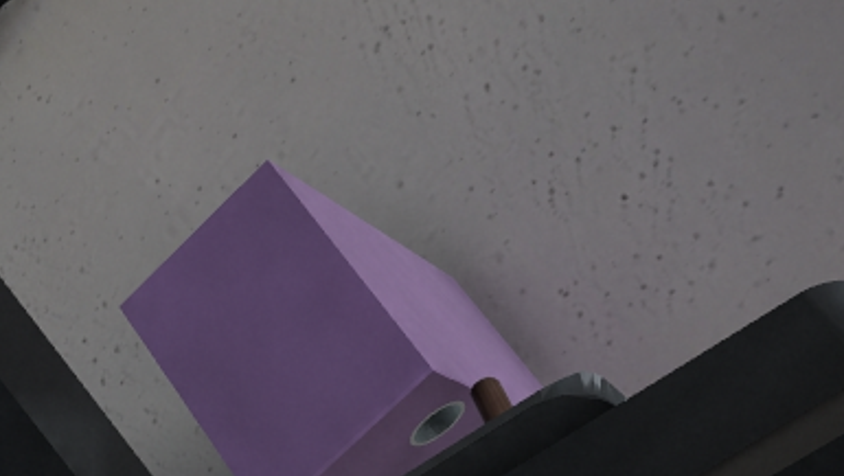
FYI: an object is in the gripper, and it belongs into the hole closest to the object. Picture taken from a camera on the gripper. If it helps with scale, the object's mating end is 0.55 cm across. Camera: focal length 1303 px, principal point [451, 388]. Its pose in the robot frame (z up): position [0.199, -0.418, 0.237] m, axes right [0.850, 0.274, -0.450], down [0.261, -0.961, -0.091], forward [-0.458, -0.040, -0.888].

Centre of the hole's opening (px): [437, 423]
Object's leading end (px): [482, 384]
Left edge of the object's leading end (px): [468, 392]
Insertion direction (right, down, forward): [-0.58, -0.73, 0.37]
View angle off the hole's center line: 69 degrees
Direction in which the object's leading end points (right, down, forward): [-0.39, -0.78, 0.49]
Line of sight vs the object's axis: 61 degrees
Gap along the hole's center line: 2.1 mm
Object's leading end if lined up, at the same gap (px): [445, 433]
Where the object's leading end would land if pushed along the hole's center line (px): [474, 374]
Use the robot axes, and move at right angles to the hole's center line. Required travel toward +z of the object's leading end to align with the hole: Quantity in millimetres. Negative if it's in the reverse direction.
-3.7
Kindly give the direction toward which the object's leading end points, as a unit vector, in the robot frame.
[-0.76, 0.62, -0.19]
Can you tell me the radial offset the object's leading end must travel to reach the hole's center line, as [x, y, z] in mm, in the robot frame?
[-5.6, -9.0, -3.7]
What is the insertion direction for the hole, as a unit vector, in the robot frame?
[-0.85, 0.53, 0.00]
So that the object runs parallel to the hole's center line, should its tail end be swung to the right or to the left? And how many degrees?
Right, 10 degrees
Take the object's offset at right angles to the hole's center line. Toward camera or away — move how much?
6.8 mm away from the camera.
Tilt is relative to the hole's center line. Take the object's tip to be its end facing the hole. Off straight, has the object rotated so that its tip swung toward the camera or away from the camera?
Away from the camera
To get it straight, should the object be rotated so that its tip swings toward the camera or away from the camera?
Toward the camera
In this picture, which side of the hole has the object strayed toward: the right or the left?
It has strayed toward the right.
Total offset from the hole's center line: 11.3 mm
